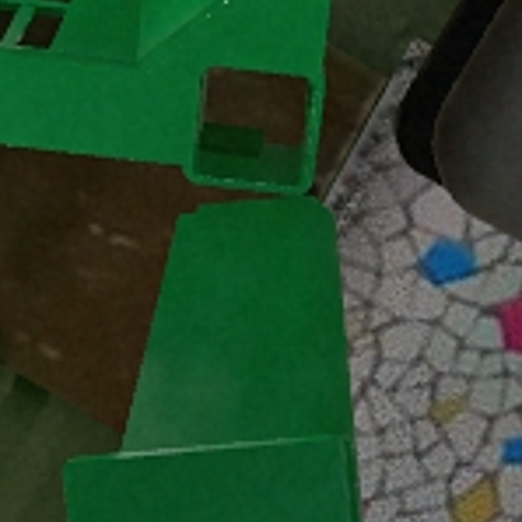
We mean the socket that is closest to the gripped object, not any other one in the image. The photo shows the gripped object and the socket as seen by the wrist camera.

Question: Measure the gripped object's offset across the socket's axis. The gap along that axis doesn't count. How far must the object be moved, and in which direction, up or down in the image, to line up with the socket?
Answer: 11 mm up
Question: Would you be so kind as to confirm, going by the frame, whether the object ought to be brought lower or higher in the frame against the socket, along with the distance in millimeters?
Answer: Higher, 11 mm
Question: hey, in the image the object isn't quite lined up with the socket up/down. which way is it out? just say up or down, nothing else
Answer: down
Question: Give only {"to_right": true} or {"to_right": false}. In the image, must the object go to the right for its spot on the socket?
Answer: {"to_right": false}
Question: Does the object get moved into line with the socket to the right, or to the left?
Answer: left
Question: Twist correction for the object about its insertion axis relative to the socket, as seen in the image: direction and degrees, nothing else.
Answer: clockwise 12°
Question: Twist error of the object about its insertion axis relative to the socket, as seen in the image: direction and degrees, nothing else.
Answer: counterclockwise 12°
